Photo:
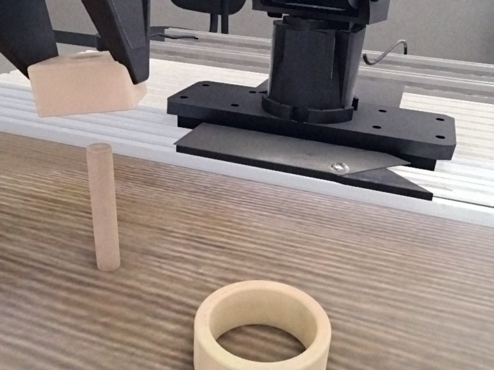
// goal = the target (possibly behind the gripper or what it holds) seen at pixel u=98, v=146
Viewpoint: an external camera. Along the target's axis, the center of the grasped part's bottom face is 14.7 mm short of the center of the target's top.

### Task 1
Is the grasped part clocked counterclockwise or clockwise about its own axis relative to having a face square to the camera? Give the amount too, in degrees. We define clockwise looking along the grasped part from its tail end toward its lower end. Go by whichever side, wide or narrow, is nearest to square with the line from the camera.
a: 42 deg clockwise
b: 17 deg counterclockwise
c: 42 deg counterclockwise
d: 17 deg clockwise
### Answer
d
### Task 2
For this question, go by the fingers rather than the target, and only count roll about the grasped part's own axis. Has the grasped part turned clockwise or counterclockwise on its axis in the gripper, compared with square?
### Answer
counterclockwise
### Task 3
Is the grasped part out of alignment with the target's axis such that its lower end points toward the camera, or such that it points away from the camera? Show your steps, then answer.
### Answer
If it were straight, the grasped part would be seen about 73° from end-on
It's seen about 79° from end-on
Its tail end leans 79 - 73 = 6° away from the camera, so its lower end points toward the camera
=> toward
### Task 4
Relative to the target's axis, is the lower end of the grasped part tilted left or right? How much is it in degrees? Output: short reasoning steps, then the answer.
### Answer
Lower end at (97, 104)
10 mm back along its center line: (91, 74)
If it were straight, that would be at (94, 74)
The difference has a component of 3.4 px left
At about 3.17 px/mm, that's 3.4 / 3.17 = 1.1 mm
Its tail end leans asin(1.1 / 10) = 6° that way, so its lower end points right
=> right, 6 deg
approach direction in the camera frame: [-0.05, 0.90, 0.44]
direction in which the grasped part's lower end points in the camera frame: [0.08, 0.93, 0.37]
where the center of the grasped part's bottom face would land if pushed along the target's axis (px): (100, 144)
